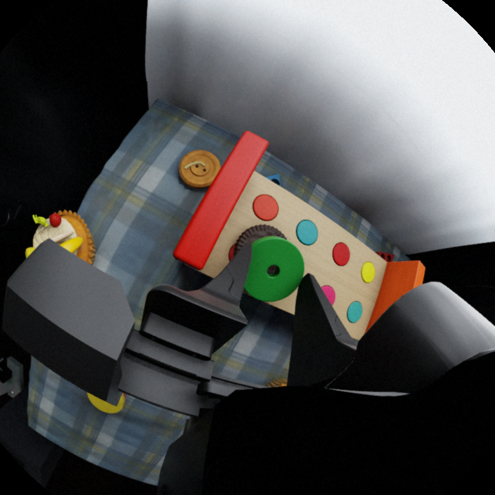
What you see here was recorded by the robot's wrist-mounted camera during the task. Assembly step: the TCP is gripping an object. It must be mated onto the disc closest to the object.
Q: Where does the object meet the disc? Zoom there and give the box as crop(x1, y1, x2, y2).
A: crop(180, 220, 350, 390)
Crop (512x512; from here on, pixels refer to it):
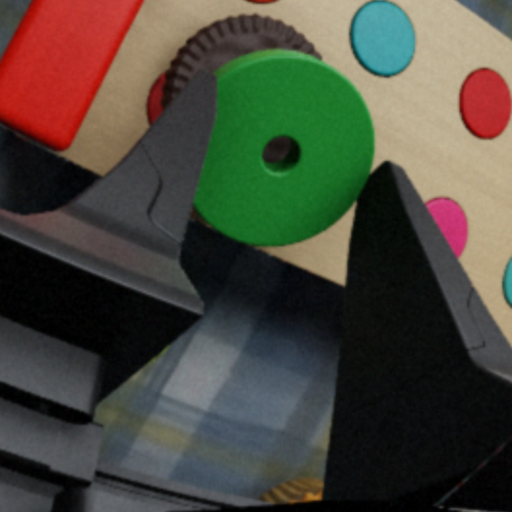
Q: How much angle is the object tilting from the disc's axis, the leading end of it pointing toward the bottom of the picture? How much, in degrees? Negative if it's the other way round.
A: -16.3
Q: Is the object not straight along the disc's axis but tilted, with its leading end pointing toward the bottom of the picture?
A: no
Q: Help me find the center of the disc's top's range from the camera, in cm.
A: 16.1 cm
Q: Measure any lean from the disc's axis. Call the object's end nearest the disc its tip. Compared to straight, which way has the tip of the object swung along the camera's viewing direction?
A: Away from the camera
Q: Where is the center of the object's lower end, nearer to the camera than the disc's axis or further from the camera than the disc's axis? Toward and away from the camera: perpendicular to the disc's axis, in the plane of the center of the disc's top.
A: nearer
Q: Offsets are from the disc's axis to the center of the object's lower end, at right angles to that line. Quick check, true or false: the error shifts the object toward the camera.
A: True
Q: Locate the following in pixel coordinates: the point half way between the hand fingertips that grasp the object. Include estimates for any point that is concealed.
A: [284, 131]
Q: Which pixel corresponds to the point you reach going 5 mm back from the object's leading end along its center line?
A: [277, 151]
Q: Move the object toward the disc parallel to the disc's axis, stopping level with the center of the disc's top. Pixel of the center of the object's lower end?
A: [247, 144]
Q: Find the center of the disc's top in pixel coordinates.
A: [256, 104]
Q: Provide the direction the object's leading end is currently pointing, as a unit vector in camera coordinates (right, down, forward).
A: [-0.14, -0.21, 0.97]
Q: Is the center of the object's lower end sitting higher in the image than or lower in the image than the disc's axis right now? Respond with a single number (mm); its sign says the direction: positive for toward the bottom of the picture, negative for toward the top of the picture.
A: 10
